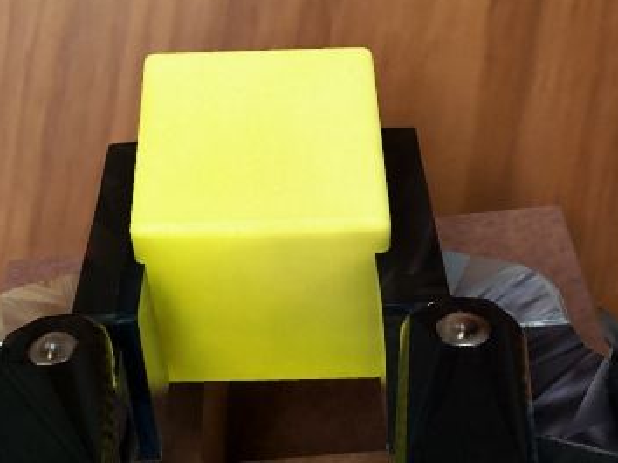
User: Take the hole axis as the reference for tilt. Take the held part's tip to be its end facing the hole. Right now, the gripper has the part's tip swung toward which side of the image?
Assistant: Left
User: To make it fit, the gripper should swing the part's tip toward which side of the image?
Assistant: Right
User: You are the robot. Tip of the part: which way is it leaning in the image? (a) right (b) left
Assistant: b
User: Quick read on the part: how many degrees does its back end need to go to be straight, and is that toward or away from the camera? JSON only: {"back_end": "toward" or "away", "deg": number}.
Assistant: {"back_end": "away", "deg": 11}
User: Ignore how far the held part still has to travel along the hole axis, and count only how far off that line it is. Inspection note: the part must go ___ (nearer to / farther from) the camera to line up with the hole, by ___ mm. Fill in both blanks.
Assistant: Nearer to, 1.6 mm
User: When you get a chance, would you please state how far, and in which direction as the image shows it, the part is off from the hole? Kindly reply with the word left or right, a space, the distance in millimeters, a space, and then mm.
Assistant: left 4.3 mm
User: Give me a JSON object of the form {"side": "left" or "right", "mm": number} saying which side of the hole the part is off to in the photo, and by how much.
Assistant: {"side": "left", "mm": 4.3}
